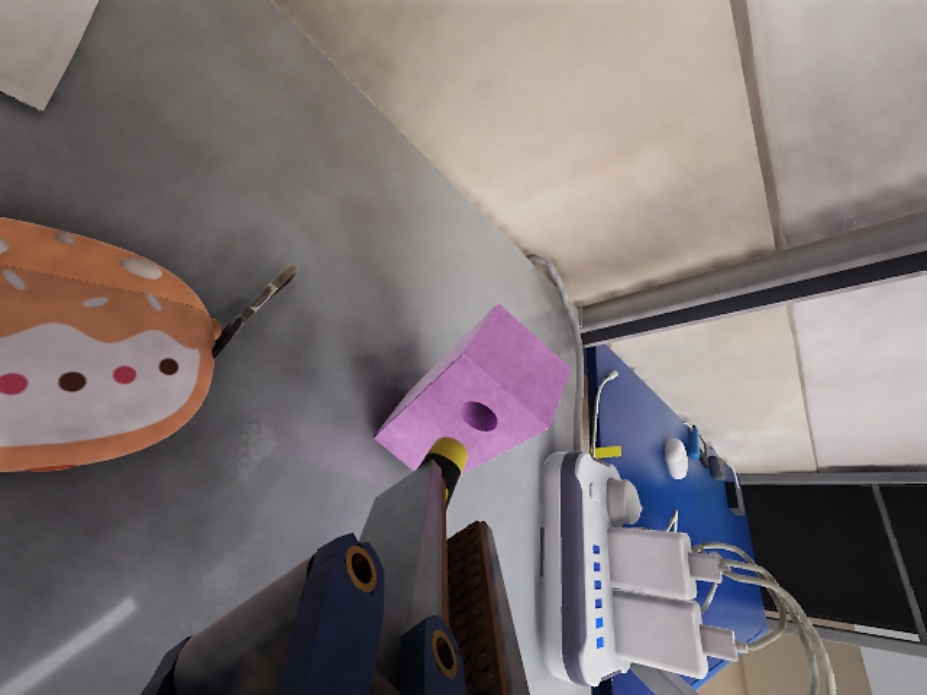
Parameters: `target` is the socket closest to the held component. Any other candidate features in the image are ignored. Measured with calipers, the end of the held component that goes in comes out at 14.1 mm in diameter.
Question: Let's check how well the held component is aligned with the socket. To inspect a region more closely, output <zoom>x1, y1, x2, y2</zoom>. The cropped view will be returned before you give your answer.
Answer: <zoom>390, 330, 540, 480</zoom>
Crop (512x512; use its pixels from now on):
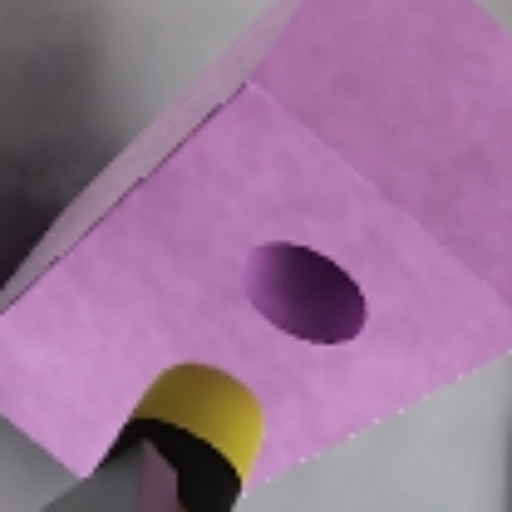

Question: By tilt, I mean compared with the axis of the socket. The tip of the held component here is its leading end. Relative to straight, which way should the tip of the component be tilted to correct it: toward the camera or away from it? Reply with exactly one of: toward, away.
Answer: away

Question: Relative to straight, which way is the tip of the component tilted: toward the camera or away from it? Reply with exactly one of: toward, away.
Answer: toward
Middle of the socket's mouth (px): (302, 294)
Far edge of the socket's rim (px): (281, 330)
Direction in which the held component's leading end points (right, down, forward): [0.41, -0.66, 0.63]
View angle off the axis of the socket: 52°
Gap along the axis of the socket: 14.2 mm
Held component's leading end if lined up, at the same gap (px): (250, 388)
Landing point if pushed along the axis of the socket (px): (274, 292)
